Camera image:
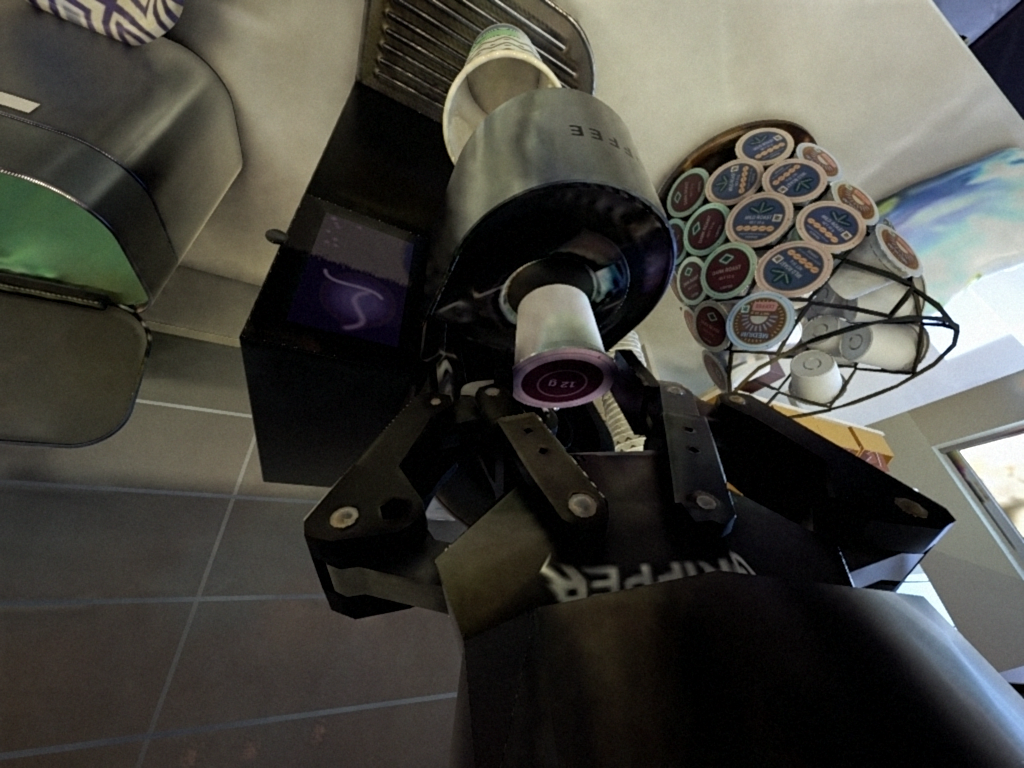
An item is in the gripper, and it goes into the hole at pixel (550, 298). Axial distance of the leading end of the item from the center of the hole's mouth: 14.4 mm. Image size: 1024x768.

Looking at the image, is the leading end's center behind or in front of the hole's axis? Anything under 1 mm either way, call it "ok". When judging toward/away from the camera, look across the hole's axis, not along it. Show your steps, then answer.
Leading end at (553, 310), hole at (550, 298)
Gap along the axis ≈ 14.4 mm
Pushed straight in, it lands at (550, 290)
Its miss has a component of 7.8 px toward the viewer
Scale that way ≈ 1.34 px/mm
Offset = 7.8 / 1.34 = 5.8 mm
Answer: in front

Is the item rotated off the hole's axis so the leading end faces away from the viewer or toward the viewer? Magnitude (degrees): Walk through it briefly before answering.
Leading end at (553, 310)
30 mm back along its center line: (559, 357)
If it were straight, that would be at (559, 356)
The difference has a component of 0.3 px away from the viewer
At about 1.23 px/mm, that's 0.3 / 1.23 = 0.2 mm
Its back end leans asin(0.2 / 30) = 0° that way
Answer: 0 degrees

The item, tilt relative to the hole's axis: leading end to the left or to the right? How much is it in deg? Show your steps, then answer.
Leading end at (553, 310)
30 mm back along its center line: (559, 357)
If it were straight, that would be at (559, 356)
The difference has a component of 0.7 px to the left
At about 2.13 px/mm, that's 0.7 / 2.13 = 0.3 mm
Its back end leans asin(0.3 / 30) = 1° that way, so its leading end points to the right
Answer: 1 degree right
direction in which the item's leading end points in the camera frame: [-0.03, -0.85, 0.52]
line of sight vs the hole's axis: 45 degrees
